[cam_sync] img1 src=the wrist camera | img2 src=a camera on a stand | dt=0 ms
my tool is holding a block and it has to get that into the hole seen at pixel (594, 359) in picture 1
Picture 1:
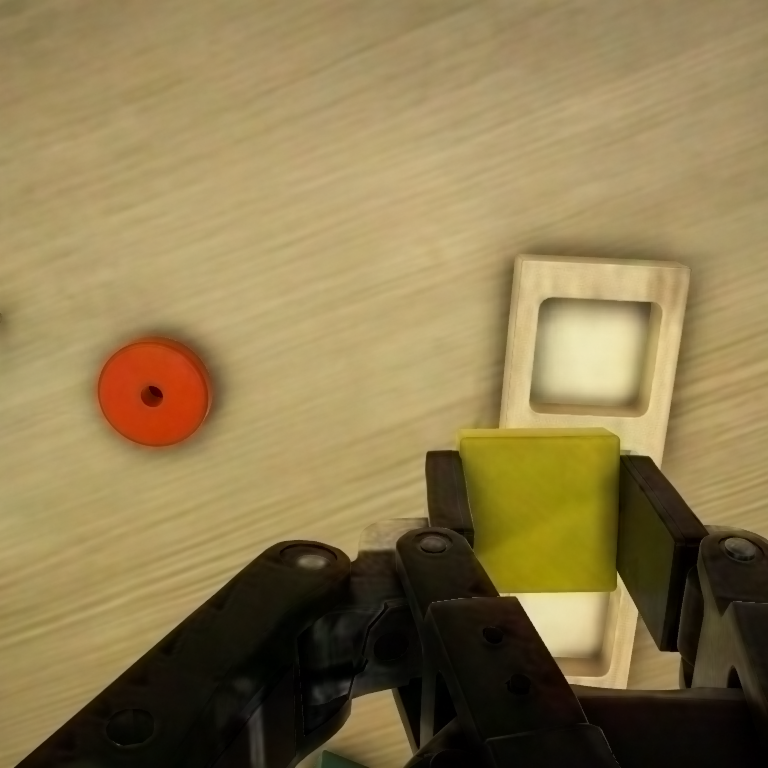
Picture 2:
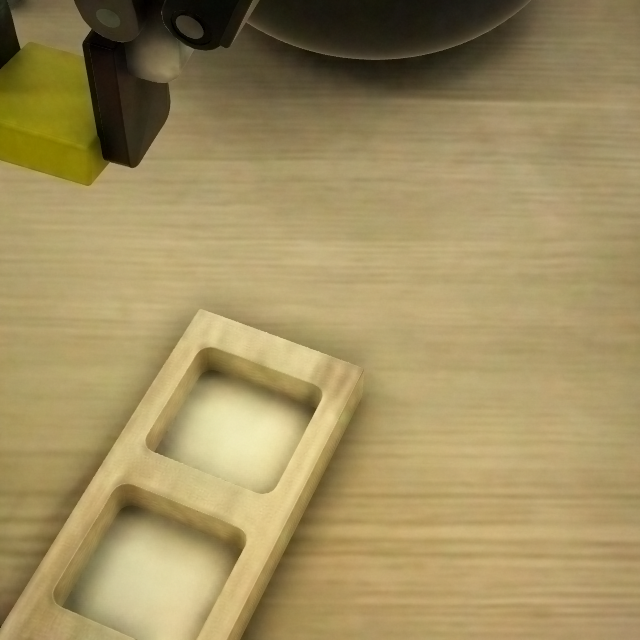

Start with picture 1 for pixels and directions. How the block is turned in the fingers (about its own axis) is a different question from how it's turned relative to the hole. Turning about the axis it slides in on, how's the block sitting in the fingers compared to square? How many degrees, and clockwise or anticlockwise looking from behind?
2 degrees anticlockwise
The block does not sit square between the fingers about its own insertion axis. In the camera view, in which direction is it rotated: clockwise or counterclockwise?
Counterclockwise
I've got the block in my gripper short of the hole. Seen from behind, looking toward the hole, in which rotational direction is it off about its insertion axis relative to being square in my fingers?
Counter-clockwise
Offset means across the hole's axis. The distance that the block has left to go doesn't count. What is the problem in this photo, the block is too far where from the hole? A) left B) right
A
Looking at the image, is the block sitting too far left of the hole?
Yes
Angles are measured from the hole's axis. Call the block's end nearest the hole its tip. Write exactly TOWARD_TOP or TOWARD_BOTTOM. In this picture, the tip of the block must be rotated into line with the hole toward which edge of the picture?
TOWARD_TOP
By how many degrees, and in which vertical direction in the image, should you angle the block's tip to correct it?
10° up
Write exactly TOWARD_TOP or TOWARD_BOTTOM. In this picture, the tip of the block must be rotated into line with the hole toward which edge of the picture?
TOWARD_TOP
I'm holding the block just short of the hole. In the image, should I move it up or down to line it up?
up
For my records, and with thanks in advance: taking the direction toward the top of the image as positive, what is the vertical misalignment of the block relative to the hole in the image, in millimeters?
-3 mm
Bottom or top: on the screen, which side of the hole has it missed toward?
bottom
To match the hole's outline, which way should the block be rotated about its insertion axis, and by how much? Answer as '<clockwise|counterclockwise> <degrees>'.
clockwise 3
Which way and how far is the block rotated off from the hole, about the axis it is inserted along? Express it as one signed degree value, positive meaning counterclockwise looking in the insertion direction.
+3°
